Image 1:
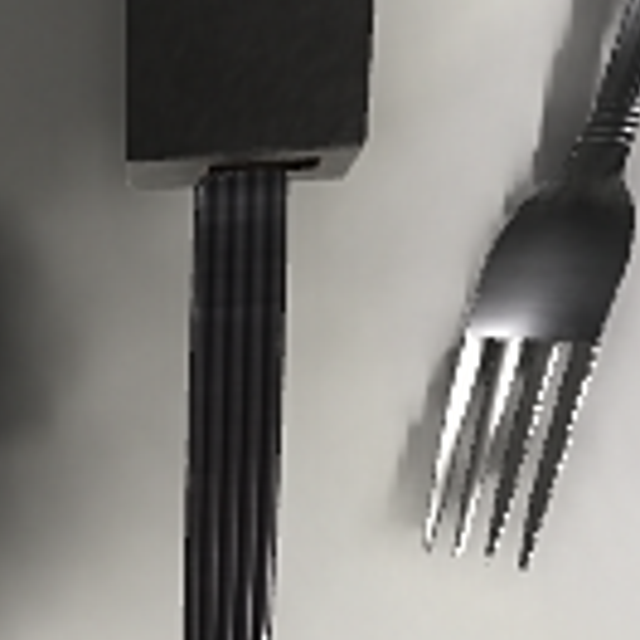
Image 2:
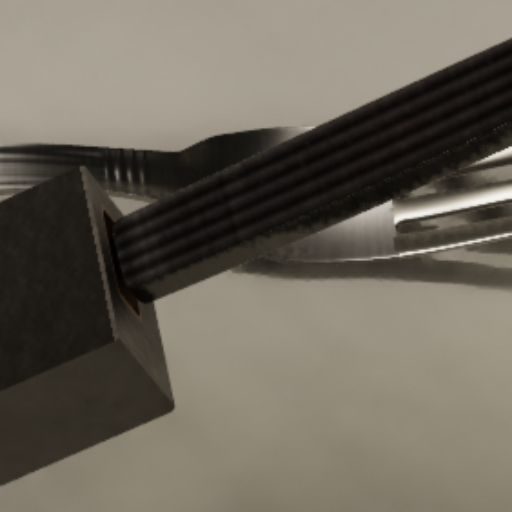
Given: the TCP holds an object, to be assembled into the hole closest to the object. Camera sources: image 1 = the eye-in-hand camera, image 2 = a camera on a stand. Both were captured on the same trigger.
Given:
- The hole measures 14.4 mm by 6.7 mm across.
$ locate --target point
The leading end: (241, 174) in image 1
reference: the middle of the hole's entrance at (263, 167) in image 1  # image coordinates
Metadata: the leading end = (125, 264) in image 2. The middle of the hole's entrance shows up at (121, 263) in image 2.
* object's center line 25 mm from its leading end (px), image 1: (234, 381)
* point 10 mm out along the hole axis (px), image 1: (260, 251)
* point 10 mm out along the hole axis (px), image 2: (192, 231)
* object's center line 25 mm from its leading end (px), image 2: (303, 185)
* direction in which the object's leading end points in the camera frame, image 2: [-0.88, 0.40, 0.26]
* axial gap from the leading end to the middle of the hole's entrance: 1.3 mm
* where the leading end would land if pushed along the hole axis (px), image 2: (115, 268)
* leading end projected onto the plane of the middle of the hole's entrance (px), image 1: (242, 163)

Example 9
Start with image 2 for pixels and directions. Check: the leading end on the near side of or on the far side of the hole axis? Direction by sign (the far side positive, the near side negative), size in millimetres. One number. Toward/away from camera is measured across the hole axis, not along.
-4.0

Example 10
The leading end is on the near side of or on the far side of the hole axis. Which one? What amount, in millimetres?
4.0 mm to the near side

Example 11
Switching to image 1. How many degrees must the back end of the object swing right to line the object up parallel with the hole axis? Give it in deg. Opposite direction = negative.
0

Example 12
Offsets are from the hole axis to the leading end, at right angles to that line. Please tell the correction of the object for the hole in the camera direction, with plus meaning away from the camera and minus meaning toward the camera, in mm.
+2.9 mm

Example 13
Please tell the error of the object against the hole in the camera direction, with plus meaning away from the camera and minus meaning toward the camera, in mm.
-2.9 mm
